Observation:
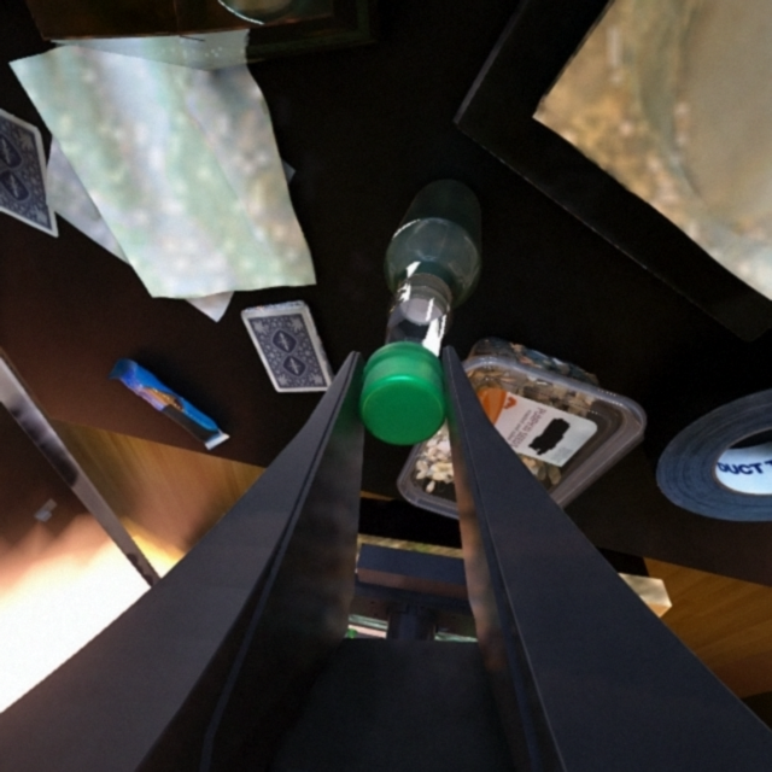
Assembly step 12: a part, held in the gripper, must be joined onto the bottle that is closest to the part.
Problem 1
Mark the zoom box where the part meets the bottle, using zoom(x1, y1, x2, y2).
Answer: zoom(310, 260, 490, 440)
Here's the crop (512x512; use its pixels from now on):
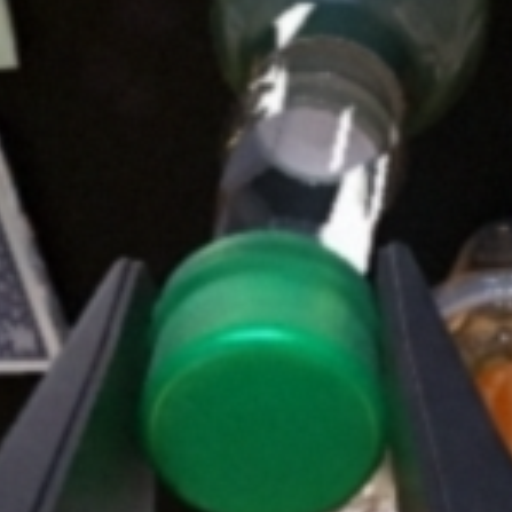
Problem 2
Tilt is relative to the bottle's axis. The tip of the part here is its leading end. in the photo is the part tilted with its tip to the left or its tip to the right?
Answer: left
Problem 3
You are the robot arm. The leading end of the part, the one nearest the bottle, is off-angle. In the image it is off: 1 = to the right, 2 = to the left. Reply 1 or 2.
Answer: 2
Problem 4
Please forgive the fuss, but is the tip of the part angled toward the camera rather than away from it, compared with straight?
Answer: No
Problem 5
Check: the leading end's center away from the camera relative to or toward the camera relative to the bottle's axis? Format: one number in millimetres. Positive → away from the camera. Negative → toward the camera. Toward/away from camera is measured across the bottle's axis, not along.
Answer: 2.3
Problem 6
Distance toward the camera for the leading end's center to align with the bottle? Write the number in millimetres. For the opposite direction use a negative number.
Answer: 2.3
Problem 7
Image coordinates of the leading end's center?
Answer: [267, 330]
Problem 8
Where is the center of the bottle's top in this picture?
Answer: [293, 229]
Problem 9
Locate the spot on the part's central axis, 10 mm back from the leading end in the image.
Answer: [265, 381]
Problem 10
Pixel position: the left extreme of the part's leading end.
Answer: [156, 309]
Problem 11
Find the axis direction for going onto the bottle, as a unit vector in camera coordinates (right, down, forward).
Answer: [0.19, -0.62, 0.76]
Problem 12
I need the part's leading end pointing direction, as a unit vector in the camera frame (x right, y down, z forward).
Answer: [0.07, -0.56, 0.83]
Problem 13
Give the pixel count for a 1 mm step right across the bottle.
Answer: 8.0
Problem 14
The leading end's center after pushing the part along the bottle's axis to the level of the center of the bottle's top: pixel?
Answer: [289, 245]
